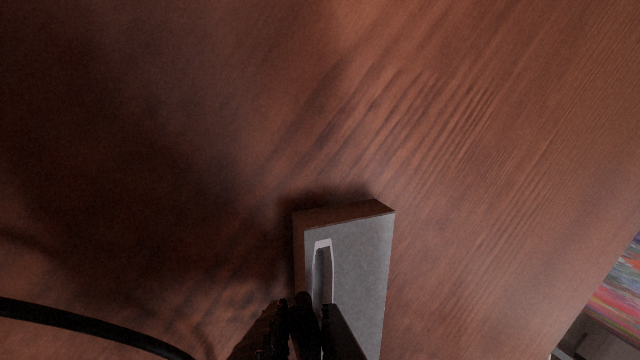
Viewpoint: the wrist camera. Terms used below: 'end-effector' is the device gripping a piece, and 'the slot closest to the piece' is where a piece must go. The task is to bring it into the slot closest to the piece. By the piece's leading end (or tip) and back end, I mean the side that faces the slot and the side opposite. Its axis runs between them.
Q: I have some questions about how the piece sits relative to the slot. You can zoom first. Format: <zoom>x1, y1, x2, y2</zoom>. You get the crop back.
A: <zoom>190, 160, 390, 360</zoom>
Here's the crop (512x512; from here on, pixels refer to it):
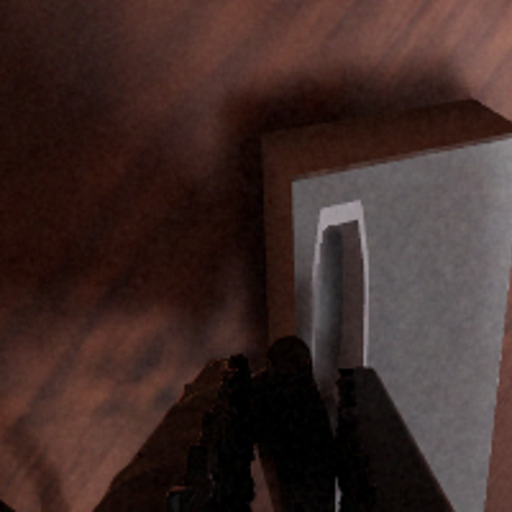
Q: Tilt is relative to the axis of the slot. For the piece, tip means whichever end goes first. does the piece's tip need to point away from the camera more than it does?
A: yes
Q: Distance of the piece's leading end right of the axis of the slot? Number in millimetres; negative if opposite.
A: -12.5
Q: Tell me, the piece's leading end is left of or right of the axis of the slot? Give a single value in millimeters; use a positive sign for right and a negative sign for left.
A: -12.5
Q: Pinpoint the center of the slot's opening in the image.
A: [340, 339]
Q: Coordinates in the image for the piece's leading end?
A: [275, 395]
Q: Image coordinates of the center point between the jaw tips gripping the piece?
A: [294, 403]
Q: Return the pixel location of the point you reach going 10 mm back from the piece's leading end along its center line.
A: [298, 462]
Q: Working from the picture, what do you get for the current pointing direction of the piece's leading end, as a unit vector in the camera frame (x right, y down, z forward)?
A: [-0.38, -0.48, 0.79]
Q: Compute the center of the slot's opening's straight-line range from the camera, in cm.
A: 11.0 cm
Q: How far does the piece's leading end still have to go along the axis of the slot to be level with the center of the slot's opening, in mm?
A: 4.2 mm
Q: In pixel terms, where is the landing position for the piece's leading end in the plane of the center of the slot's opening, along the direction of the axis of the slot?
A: [268, 374]
